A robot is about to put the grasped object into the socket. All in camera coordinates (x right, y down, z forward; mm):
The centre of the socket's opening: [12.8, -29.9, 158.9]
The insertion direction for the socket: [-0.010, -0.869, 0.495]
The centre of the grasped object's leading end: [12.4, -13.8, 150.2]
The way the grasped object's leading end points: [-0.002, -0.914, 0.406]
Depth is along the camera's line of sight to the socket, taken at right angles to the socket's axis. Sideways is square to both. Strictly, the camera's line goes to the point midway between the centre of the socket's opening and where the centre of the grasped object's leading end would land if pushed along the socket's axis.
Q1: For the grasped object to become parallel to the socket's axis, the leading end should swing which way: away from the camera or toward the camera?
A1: away
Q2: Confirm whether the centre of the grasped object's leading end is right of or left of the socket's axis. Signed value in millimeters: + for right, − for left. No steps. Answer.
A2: -0.6
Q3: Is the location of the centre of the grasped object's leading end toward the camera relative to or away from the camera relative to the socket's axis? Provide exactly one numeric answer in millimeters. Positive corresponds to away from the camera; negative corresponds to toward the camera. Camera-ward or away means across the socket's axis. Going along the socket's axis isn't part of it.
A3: 0.3
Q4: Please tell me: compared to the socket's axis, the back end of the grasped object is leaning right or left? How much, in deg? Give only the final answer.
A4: 1° left
